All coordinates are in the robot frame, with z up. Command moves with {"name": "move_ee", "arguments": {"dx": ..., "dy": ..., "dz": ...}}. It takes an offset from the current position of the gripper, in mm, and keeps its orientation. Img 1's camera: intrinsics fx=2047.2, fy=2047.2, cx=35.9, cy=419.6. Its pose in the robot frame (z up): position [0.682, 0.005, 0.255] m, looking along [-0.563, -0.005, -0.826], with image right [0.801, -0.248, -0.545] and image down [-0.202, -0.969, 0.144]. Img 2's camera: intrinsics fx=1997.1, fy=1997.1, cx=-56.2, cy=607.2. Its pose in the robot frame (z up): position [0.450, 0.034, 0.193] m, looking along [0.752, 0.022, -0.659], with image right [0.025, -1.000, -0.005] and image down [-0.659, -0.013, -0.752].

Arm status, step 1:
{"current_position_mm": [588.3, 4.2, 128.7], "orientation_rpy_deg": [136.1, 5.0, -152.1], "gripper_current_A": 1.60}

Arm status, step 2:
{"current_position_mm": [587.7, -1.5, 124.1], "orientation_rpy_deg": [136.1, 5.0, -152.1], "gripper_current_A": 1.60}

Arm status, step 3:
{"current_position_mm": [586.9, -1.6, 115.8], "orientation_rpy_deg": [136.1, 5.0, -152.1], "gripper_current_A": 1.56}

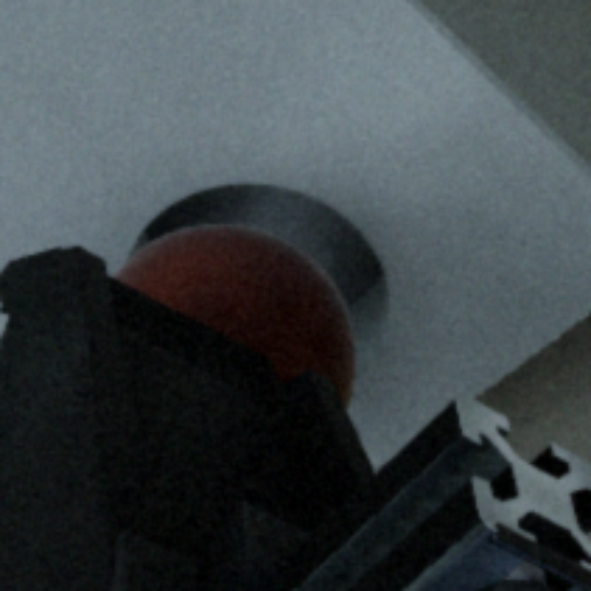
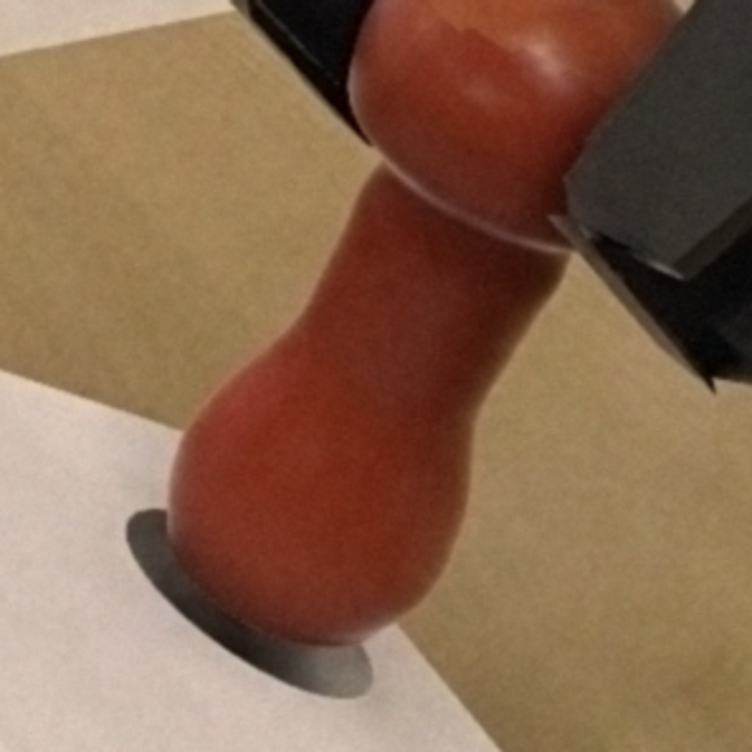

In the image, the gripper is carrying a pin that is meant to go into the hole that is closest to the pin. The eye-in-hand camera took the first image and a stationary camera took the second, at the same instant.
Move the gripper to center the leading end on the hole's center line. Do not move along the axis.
{"name": "move_ee", "arguments": {"dx": 0.1, "dy": 0.1, "dz": 0.0}}
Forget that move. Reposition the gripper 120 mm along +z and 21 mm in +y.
{"name": "move_ee", "arguments": {"dx": 0.0, "dy": 21.0, "dz": 120.0}}
